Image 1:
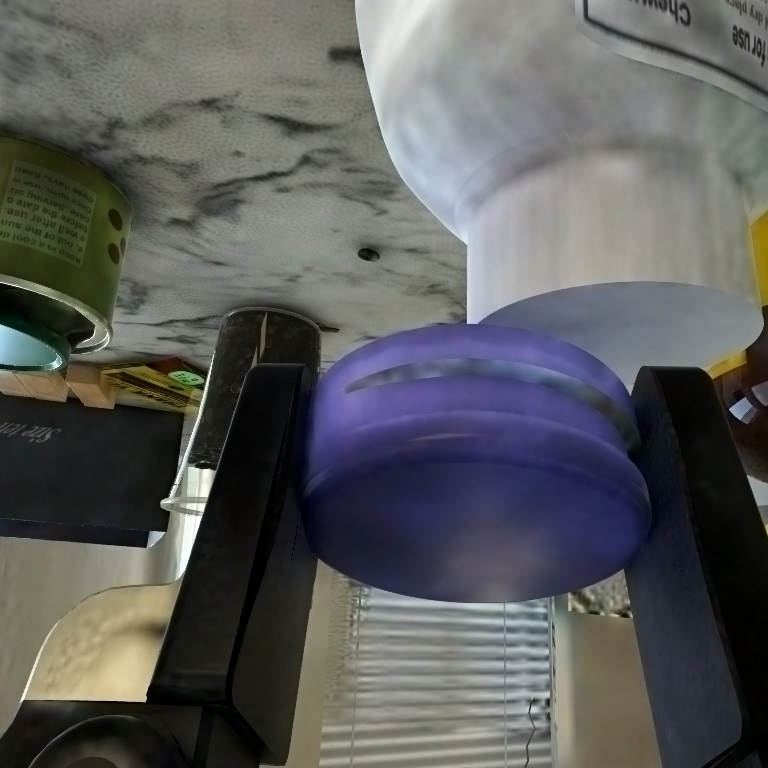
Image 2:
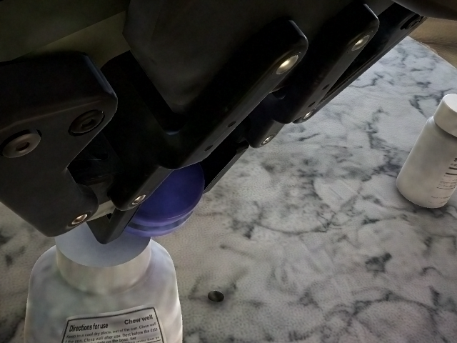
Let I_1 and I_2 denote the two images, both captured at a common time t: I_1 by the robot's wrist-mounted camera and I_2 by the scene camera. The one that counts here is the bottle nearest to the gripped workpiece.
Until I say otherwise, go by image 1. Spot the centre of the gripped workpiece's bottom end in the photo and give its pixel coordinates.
(466, 430)
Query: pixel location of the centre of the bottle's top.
(605, 344)
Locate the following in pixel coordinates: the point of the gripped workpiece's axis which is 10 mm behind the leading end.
(467, 504)
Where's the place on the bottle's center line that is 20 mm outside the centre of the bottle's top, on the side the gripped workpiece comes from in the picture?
(615, 504)
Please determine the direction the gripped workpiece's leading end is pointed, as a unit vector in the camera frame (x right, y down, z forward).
[0.07, -0.80, 0.60]
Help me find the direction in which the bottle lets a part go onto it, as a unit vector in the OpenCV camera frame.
[0.05, -0.95, 0.31]
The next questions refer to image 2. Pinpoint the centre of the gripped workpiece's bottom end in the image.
(144, 190)
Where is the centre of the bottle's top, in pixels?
(104, 229)
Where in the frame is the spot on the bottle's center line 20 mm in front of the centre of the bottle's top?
(103, 190)
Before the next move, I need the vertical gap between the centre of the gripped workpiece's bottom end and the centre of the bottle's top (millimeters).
11.6
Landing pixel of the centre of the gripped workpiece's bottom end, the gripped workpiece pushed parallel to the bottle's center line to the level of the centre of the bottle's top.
(142, 211)
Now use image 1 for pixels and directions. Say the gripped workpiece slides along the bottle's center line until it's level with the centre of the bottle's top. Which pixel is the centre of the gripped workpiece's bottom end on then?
(467, 342)
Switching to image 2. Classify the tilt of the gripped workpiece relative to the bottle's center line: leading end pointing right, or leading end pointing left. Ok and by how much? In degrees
10 degrees left
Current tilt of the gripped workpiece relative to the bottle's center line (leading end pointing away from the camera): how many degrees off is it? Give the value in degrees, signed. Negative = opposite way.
16
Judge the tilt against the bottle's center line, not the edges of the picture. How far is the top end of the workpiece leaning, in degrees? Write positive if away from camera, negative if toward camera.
-16°
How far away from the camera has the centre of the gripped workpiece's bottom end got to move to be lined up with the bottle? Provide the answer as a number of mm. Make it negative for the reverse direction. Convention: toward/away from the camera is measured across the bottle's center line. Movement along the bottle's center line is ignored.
-9.7
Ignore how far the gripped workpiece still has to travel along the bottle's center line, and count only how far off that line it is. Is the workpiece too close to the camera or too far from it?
Too far
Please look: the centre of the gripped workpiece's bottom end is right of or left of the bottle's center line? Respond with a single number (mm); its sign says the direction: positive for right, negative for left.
14.4
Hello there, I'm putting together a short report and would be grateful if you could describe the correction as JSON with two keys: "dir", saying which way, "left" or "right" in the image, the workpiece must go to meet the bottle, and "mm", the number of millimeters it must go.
{"dir": "left", "mm": 14.4}
